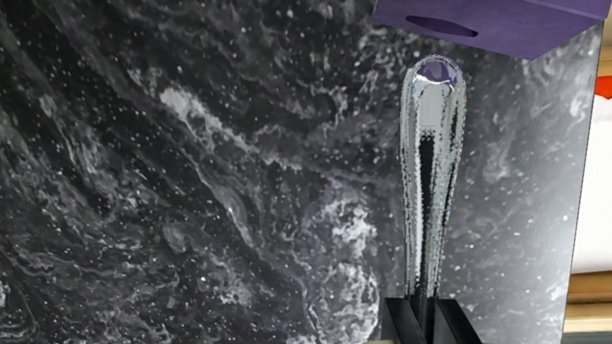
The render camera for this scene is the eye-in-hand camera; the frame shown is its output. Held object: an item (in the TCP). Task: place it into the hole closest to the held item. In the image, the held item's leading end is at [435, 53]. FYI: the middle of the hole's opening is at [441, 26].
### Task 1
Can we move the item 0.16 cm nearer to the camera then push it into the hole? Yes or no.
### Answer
No. That move goes the wrong way. Tilt the item's rear end 12° to the left and 3° nearer to the camera, pivoting on its leading end. Shift the item 0.16 cm further from the camera. Then push it straight in.
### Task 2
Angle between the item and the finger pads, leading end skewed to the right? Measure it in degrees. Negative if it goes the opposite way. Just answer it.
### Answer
0
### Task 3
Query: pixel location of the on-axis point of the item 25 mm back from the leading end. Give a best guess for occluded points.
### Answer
[430, 138]
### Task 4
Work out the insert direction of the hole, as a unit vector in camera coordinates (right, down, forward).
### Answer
[0.23, -0.97, -0.11]
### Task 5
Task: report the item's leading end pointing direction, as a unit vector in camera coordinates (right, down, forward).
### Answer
[0.02, -0.99, -0.13]
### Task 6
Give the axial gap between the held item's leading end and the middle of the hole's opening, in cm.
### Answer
0.84
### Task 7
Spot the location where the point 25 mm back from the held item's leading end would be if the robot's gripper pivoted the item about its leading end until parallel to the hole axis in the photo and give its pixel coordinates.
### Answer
[414, 136]
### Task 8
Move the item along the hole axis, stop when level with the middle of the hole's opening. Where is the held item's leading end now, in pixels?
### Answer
[442, 24]
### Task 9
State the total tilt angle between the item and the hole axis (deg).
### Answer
12
